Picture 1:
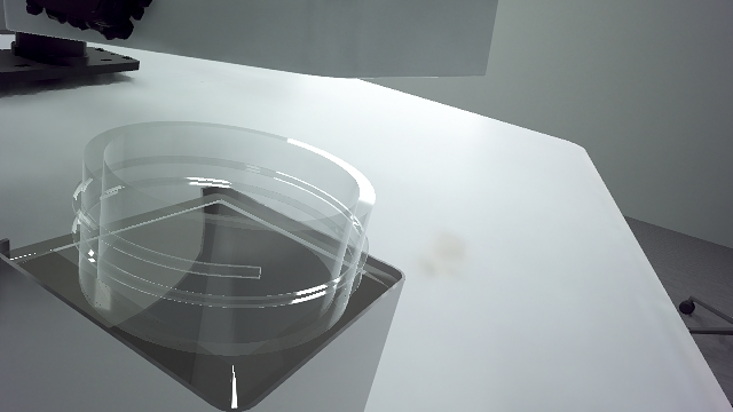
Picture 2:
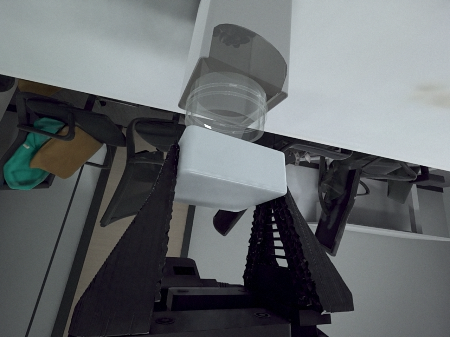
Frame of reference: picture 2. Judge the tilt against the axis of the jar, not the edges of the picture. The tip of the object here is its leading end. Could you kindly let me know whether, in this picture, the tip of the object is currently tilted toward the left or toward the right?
The tip is tilted toward the left.
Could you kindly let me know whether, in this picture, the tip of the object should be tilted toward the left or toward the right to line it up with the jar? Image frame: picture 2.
The tip should be tilted toward the right.
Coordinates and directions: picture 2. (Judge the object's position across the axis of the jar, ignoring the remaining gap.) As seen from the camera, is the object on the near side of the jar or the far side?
far
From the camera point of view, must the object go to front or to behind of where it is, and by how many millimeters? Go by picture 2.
To front, 3 mm
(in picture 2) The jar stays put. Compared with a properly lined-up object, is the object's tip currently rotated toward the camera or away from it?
The tip is rotated 8° away from the camera.
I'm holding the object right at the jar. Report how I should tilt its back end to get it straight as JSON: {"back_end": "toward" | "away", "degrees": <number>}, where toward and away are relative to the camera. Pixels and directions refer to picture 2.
{"back_end": "away", "degrees": 8}
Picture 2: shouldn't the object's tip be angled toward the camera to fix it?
yes
